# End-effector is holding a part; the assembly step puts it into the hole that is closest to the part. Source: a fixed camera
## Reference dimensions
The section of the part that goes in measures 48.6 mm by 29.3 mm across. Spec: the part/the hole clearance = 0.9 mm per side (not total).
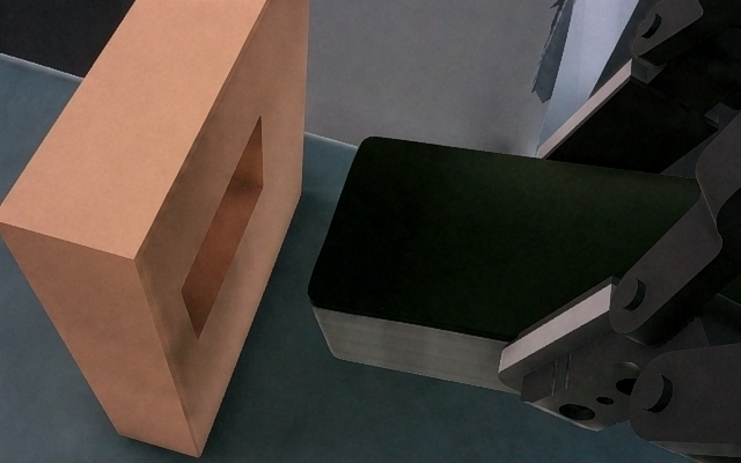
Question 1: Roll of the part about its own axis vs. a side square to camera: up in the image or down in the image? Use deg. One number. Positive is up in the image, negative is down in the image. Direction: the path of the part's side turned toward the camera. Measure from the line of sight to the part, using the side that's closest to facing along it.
35
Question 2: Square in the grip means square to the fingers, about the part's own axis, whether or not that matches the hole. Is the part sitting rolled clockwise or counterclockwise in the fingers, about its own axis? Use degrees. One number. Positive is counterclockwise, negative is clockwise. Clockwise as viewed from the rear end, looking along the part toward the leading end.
-2
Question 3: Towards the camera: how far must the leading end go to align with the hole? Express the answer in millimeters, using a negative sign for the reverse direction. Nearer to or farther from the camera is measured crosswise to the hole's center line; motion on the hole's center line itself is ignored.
0.1
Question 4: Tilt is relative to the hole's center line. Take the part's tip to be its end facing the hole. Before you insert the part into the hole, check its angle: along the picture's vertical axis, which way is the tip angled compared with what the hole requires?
Down
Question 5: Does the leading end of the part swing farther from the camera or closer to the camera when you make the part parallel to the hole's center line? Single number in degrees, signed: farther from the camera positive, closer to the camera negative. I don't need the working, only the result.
-10
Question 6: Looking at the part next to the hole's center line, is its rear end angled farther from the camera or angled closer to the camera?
closer
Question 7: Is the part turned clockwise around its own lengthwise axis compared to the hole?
yes
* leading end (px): (341, 245)
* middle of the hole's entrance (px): (228, 230)
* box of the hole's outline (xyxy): [180, 112, 263, 348]
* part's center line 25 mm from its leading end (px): (443, 262)
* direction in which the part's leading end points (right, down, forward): [-0.96, -0.15, 0.22]
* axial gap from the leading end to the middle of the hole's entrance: 27.3 mm
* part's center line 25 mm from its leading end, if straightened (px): (442, 273)
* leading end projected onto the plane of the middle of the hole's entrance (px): (232, 215)
